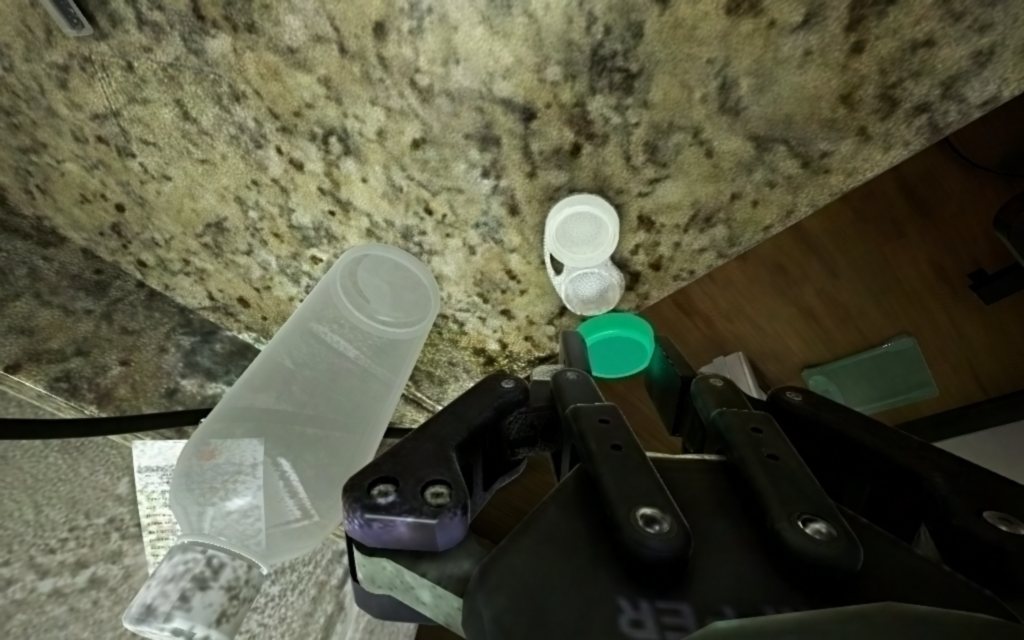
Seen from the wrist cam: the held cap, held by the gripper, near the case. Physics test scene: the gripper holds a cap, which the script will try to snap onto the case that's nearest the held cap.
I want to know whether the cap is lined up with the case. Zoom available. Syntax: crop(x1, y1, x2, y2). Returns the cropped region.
crop(460, 210, 670, 420)
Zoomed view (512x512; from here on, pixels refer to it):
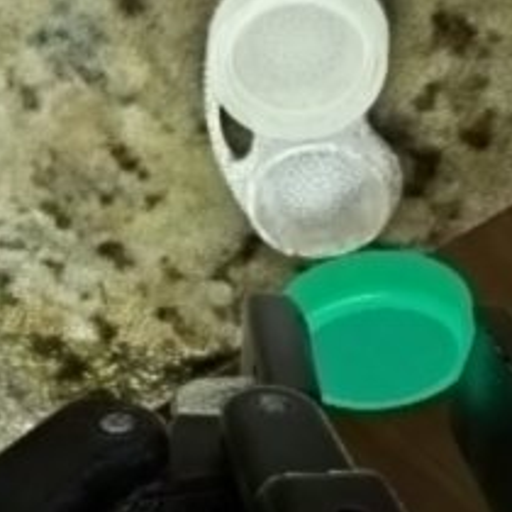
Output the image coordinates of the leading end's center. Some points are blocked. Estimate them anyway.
(371, 314)
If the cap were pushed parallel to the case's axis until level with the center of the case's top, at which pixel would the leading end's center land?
(364, 177)
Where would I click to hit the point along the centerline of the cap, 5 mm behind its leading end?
(374, 339)
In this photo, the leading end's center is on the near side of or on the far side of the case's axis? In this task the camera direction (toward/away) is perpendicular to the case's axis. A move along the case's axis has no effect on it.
Near side
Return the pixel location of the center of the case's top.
(318, 204)
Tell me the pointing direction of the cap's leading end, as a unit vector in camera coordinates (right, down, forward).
[0.05, -0.75, 0.66]
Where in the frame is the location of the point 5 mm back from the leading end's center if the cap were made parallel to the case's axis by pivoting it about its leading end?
(372, 336)
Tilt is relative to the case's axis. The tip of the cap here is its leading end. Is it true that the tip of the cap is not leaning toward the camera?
No
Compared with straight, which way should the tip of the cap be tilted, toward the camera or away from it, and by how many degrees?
Away from the camera, 7°
